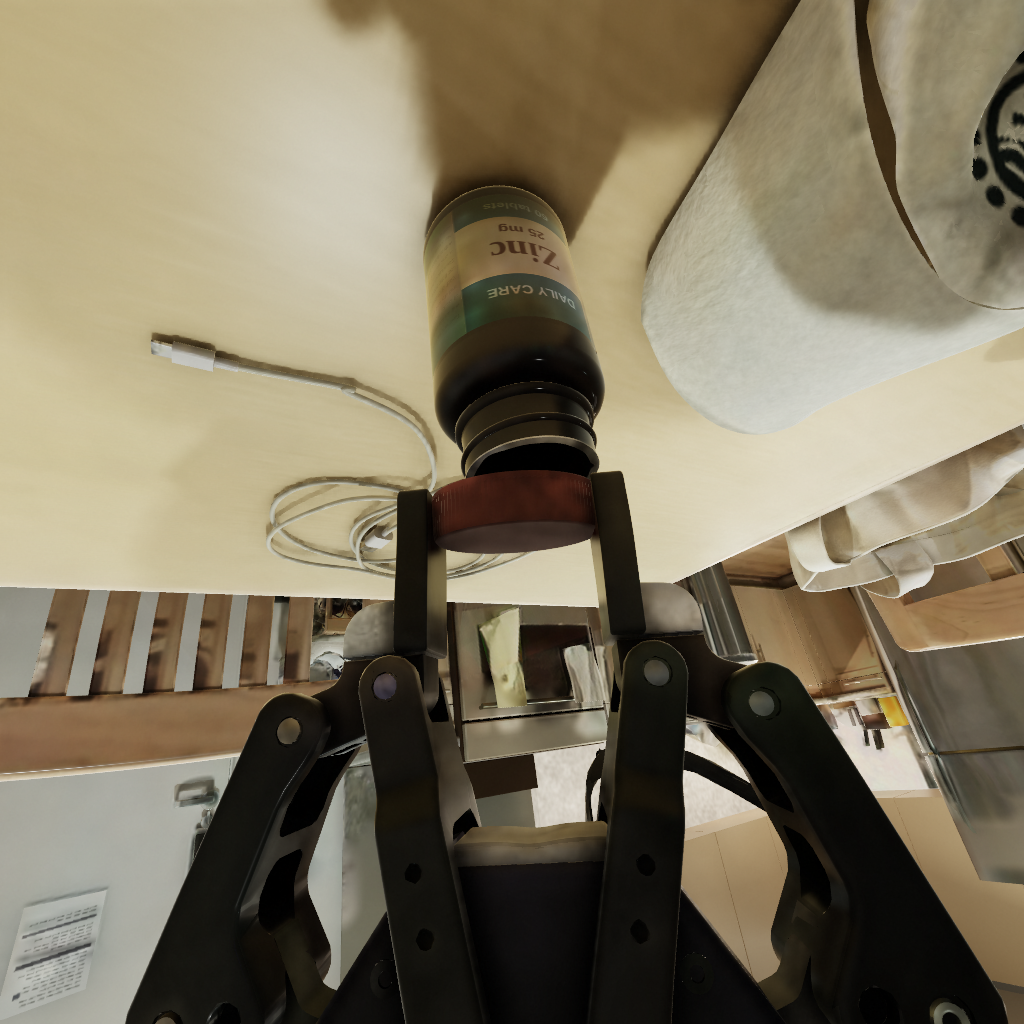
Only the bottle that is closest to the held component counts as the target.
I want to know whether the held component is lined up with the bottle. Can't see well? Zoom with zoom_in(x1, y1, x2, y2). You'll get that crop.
zoom_in(380, 370, 750, 740)
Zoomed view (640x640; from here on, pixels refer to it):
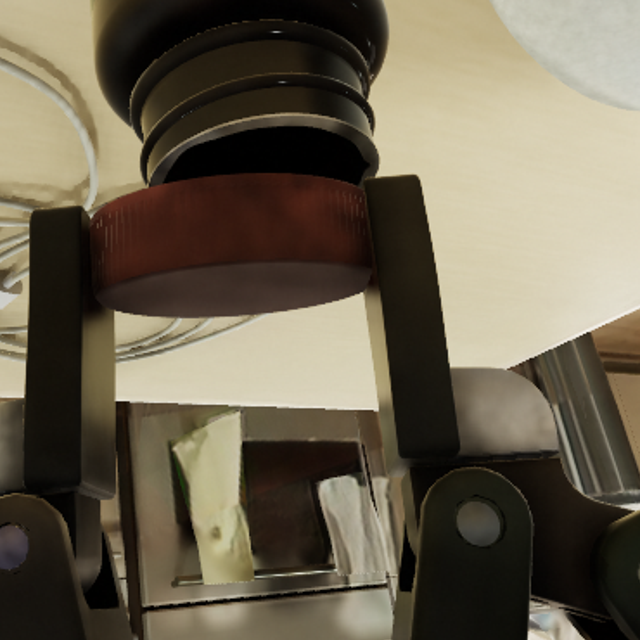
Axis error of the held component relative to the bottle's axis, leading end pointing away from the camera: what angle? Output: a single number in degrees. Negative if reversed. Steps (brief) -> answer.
Leading end at (232, 219)
10 mm back along its center line: (237, 287)
If it were straight, that would be at (241, 282)
The difference has a component of 5.7 px away from the camera
At about 2.83 px/mm, that's 5.7 / 2.83 = 2.0 mm
Its rear end leans asin(2.0 / 10) = 12° that way, so its leading end points toward the camera
Answer: -12
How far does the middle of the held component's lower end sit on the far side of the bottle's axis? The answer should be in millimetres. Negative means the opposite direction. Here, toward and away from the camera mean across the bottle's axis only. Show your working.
Leading end at (232, 219), bottle at (264, 185)
Gap along the axis ≈ 5.9 mm
Pushed straight on, it lands at (227, 184)
Its miss has a component of 6.9 px toward the camera
Scale that way ≈ 3.35 px/mm
Offset = 6.9 / 3.35 = 2.1 mm
Answer: -2.1
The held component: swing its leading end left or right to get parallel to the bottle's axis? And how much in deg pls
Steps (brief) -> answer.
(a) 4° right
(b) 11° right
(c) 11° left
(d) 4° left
Leading end at (232, 219)
10 mm back along its center line: (237, 287)
If it were straight, that would be at (241, 282)
The difference has a component of 5.3 px left
At about 7.11 px/mm, that's 5.3 / 7.11 = 0.7 mm
Its rear end leans asin(0.7 / 10) = 4° that way, so its leading end points right
Answer: d
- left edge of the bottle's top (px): (147, 204)
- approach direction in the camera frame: [-0.13, -0.89, 0.44]
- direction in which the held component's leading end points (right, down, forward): [-0.07, -0.97, 0.24]
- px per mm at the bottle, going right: 6.7
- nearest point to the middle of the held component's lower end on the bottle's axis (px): (269, 220)
